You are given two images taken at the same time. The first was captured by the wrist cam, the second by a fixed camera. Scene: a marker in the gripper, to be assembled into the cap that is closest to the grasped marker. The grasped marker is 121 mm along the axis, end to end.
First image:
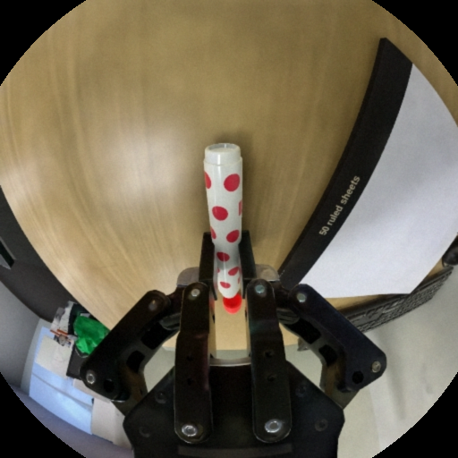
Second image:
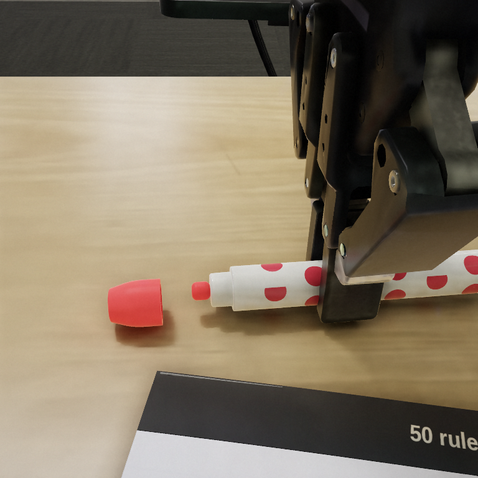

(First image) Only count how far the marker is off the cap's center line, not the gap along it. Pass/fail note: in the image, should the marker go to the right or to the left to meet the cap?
To the right
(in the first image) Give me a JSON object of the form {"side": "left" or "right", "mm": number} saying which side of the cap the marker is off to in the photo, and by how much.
{"side": "left", "mm": 2.4}
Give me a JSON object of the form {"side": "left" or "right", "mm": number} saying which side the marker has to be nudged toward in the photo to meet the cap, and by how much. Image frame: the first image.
{"side": "right", "mm": 2.4}
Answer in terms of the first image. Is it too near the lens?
Yes
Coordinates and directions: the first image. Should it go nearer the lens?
No
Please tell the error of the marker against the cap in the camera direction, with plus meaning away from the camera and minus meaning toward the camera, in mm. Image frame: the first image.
-1.9 mm
